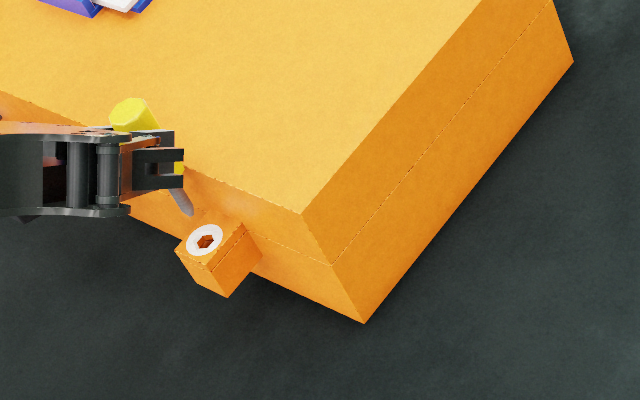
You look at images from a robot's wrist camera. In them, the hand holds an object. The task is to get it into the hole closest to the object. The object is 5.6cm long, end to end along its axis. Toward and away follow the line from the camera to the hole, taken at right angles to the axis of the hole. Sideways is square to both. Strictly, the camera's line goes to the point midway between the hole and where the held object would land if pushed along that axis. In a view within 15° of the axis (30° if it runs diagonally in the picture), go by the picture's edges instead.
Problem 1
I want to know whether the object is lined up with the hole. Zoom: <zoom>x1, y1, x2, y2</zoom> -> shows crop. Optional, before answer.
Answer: <zoom>140, 160, 250, 270</zoom>
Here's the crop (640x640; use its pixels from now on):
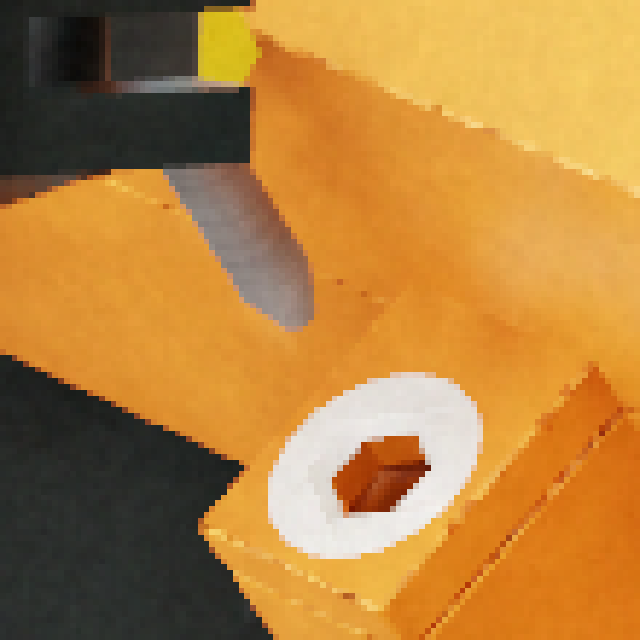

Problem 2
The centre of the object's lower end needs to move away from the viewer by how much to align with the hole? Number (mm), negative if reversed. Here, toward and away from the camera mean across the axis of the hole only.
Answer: -8

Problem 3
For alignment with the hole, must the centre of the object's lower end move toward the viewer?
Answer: Yes

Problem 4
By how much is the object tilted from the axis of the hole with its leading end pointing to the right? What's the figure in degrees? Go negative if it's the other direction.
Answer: -1
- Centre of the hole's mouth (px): (373, 465)
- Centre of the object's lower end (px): (301, 319)
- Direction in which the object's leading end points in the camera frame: [0.35, 0.66, 0.66]
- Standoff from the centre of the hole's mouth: 7 mm
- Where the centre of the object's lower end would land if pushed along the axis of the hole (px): (346, 387)
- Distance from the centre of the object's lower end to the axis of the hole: 8 mm
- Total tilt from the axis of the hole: 2 degrees
